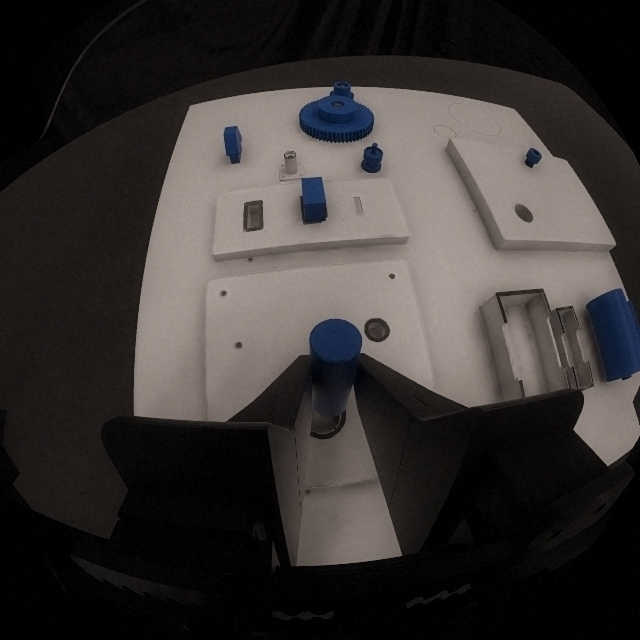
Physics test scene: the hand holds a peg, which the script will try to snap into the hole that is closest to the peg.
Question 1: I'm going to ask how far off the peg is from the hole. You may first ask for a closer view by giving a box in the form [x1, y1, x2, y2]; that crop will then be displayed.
[240, 310, 400, 470]
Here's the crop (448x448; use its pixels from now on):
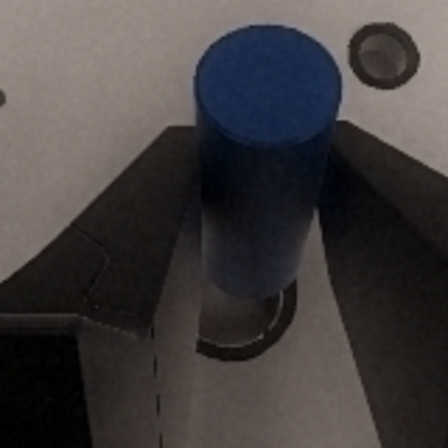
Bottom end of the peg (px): (251, 253)
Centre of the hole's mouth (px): (230, 295)
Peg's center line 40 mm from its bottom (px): (263, 125)
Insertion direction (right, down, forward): [0.00, 0.34, 0.94]
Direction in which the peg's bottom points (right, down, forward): [-0.01, 0.60, 0.80]
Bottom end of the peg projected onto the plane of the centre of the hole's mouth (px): (250, 255)
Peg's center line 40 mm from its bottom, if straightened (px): (264, 223)
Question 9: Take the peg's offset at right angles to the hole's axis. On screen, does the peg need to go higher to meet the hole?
No
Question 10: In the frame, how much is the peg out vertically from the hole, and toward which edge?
6.6 mm, toward the top edge
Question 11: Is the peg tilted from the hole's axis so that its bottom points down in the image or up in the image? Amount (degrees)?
Down, 17°
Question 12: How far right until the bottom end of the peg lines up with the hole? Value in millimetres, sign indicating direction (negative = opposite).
-3.3
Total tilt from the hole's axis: 17°
